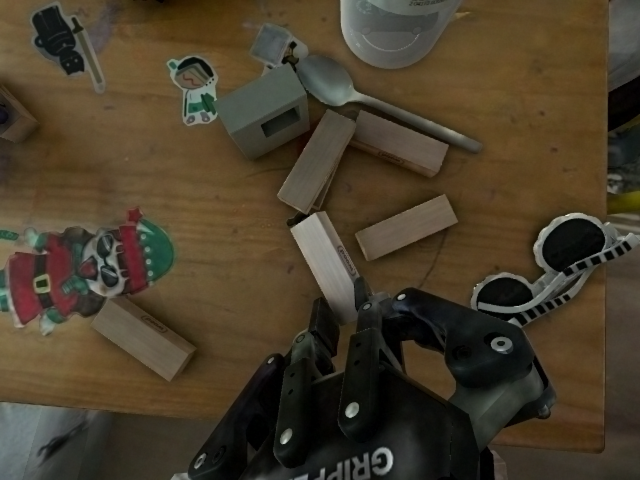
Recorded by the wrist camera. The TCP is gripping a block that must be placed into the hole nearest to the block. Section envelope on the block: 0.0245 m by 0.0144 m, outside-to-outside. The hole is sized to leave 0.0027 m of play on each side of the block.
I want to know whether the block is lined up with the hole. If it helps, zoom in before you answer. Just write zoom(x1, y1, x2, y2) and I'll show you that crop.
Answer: zoom(190, 100, 490, 400)
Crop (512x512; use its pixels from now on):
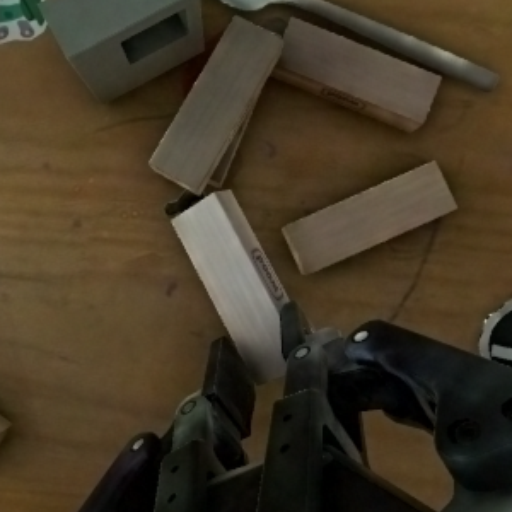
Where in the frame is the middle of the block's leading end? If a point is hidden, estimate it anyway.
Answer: (200, 204)
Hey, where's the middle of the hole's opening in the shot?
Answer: (156, 37)
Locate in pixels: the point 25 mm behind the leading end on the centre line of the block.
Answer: (228, 258)
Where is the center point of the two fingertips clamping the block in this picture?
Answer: (266, 339)
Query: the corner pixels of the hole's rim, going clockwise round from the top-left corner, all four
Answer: (119, 42), (185, 7), (189, 33), (130, 65)
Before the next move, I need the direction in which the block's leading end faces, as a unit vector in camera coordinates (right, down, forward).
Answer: [-0.47, -0.88, 0.08]
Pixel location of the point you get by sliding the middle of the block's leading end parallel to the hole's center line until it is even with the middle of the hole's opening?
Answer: (119, 57)
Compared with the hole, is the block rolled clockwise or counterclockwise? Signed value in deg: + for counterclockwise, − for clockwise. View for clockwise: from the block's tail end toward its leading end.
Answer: +31
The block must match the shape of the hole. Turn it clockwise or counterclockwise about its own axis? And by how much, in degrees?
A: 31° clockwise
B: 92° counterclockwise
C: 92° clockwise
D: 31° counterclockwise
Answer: A
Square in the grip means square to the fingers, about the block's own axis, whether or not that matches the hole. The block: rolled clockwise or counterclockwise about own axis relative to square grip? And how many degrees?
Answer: 15° counterclockwise
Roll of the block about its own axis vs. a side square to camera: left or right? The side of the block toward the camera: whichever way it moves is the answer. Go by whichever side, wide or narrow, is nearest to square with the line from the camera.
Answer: Left
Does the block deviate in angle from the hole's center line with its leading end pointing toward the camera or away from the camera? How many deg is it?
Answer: 1° away
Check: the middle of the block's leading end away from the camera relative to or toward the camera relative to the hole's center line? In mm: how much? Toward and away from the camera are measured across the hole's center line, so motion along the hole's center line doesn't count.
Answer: 1.6 mm toward
